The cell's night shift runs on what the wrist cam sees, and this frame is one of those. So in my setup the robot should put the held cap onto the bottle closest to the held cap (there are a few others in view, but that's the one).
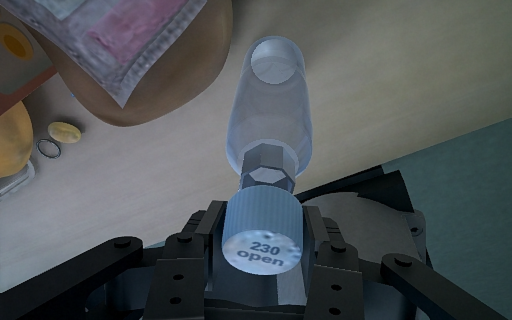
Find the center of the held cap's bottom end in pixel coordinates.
(264, 211)
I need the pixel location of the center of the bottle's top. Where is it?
(266, 187)
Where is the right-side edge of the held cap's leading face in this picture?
(302, 213)
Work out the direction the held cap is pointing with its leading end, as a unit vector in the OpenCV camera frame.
[0.07, -0.66, 0.75]
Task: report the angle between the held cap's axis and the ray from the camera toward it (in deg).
49.9 degrees
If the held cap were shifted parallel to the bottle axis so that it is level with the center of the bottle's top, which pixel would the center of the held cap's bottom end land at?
(266, 184)
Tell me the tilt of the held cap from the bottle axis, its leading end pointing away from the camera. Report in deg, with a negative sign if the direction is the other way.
-5.5
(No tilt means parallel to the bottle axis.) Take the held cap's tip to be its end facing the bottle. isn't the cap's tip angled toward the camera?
yes
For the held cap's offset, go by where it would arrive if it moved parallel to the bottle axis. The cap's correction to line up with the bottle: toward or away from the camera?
Away
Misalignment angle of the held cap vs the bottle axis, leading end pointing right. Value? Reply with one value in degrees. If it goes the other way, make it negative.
0.3
